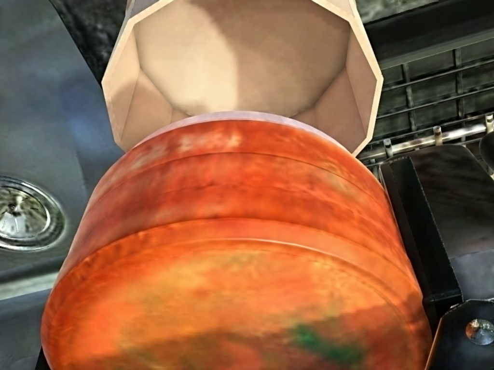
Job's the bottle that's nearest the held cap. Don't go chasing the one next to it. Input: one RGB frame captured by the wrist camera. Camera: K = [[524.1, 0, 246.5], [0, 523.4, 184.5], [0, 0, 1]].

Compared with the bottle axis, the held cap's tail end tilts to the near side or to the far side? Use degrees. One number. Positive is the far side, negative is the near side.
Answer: -3.9
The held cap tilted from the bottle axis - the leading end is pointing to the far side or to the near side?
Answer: Far side
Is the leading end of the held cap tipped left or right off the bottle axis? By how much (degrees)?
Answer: 1.0° right
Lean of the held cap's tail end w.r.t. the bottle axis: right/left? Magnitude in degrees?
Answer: 1.0° left
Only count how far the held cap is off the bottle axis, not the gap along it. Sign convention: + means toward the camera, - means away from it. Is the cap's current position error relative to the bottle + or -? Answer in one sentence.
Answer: The error is -.
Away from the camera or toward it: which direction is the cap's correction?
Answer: Toward the camera.
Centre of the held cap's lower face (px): x=240, y=228
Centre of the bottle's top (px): x=242, y=111
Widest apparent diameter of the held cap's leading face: 277 px
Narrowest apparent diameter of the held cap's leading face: 205 px
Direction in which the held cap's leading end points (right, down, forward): [0.01, -0.63, 0.78]
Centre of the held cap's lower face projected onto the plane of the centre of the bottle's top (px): x=240, y=184
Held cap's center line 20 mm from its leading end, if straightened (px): x=241, y=297
